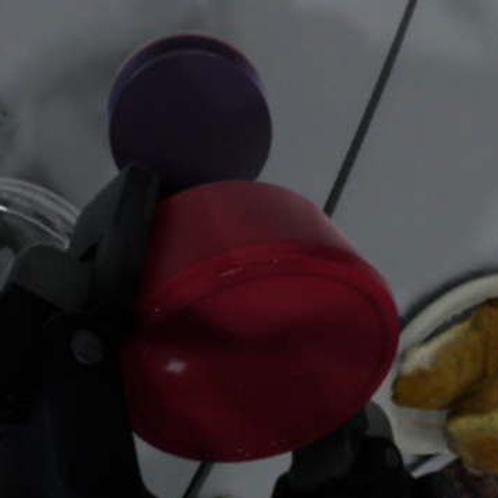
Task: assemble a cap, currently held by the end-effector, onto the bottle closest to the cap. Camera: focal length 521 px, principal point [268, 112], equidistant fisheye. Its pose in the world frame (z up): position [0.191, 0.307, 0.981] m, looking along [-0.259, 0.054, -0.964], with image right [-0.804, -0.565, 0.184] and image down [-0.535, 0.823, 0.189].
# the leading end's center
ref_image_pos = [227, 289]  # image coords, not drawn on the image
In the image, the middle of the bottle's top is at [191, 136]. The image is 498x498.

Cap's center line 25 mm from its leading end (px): [262, 370]
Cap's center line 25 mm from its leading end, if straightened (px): [244, 363]
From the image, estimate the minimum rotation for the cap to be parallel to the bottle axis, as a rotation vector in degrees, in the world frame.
[0, 8, 0]
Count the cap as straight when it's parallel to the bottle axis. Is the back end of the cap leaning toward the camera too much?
No
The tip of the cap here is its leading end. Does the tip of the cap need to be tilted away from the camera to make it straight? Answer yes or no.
yes
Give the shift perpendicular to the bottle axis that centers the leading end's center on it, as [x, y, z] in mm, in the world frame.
[18.2, -17.5, 0.0]
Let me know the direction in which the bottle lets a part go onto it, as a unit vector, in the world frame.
[0.00, 0.00, -1.00]
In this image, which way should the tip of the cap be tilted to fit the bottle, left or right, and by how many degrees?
Right, 6 degrees
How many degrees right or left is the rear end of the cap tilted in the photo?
6° right.
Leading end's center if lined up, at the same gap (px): [198, 178]
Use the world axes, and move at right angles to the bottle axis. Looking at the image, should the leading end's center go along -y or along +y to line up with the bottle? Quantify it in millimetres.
-y, 17.5 mm
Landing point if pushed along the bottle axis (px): [212, 225]
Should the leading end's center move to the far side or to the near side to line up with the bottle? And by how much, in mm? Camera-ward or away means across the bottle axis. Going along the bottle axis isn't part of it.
Near side, 25.3 mm
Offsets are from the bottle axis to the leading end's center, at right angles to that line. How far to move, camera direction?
25.3 mm toward the camera.
